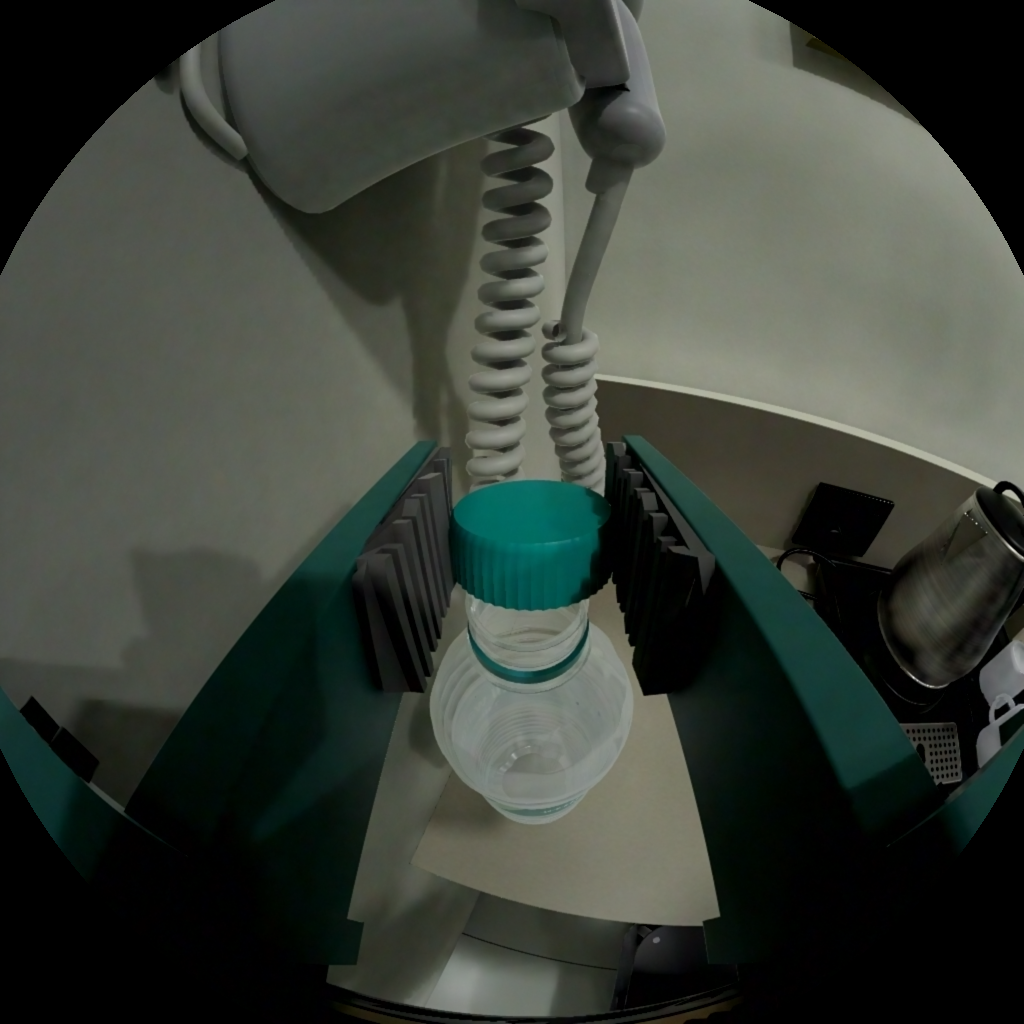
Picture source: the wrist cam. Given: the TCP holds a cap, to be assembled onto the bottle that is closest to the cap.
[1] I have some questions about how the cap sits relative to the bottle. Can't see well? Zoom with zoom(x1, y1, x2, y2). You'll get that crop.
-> zoom(420, 430, 700, 710)
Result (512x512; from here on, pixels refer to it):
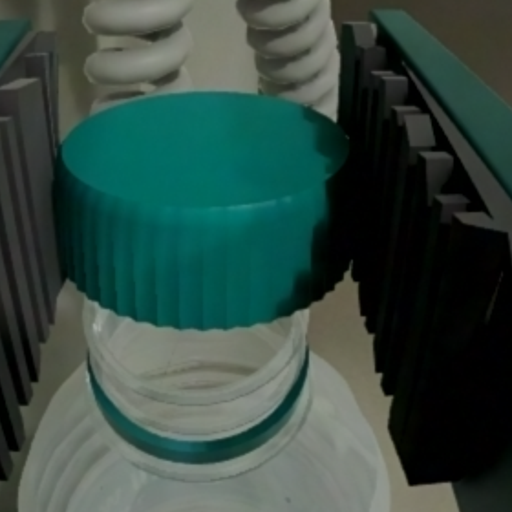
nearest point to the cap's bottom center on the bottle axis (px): (192, 237)
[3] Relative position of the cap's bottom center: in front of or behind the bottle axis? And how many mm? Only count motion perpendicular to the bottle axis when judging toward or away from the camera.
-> in front, 0.4 mm
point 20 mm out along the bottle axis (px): (189, 184)
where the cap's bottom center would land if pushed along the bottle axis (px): (208, 303)
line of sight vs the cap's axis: 58.7°
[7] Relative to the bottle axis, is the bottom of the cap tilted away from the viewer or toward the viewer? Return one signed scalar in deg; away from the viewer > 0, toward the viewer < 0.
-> -17.5
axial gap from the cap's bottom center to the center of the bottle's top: 11.9 mm
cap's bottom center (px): (207, 239)
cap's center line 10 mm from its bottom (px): (205, 156)
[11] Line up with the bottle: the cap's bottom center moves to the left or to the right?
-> left
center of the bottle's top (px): (195, 301)
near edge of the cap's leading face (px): (212, 331)
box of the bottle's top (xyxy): [81, 217, 309, 402]
